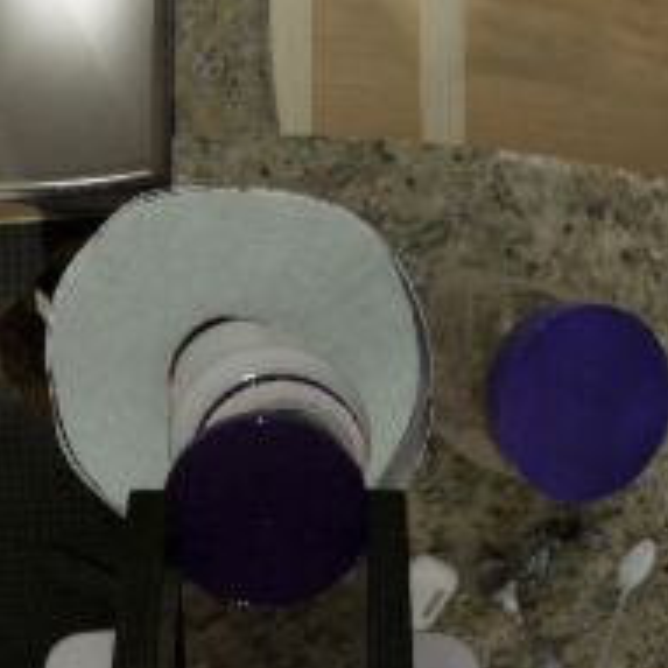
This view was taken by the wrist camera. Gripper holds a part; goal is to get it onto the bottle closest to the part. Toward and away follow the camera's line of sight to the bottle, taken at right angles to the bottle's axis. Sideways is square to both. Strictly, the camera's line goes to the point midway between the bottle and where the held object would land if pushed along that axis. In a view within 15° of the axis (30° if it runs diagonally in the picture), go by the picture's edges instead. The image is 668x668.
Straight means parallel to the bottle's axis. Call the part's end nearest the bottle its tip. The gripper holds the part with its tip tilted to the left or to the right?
The tip is tilted to the right.
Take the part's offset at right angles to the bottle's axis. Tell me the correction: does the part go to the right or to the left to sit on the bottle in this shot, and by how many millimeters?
To the right, 6.2 millimeters
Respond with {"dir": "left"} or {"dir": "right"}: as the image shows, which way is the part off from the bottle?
{"dir": "left"}
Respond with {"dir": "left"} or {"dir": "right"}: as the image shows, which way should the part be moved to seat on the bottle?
{"dir": "right"}
